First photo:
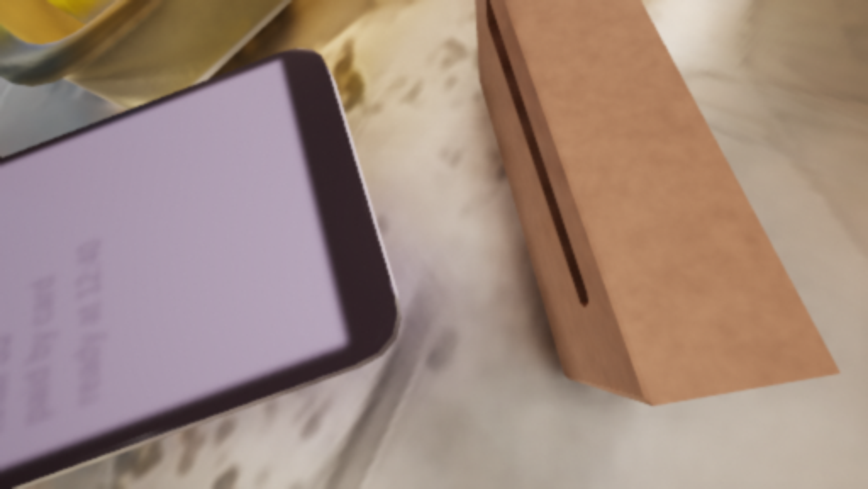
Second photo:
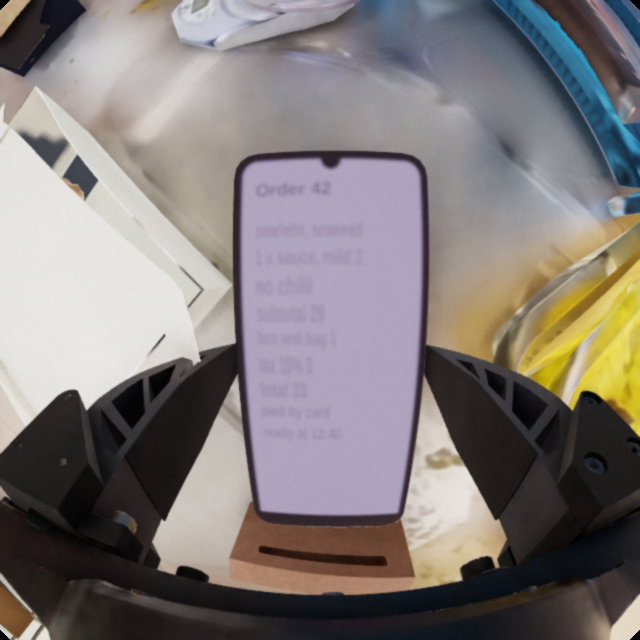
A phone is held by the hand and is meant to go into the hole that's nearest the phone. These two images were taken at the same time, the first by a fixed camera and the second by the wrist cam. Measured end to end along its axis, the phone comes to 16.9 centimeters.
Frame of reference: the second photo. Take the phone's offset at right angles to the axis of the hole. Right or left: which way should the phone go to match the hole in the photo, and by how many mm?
Right, 1.9 mm
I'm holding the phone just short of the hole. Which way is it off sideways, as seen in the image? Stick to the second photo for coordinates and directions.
Left.
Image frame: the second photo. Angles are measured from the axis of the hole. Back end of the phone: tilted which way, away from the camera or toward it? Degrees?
Toward the camera, 3°
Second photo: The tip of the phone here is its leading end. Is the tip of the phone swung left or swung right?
It's swung right.
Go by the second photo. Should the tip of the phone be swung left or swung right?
It should be swung left.
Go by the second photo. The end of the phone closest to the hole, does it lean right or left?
It leans right.
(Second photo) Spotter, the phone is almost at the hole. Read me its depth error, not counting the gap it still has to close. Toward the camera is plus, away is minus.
+5.8 mm
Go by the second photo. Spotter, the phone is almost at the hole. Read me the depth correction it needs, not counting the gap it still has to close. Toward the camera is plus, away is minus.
-5.8 mm
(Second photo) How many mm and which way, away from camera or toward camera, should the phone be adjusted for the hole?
5.8 mm away from the camera.
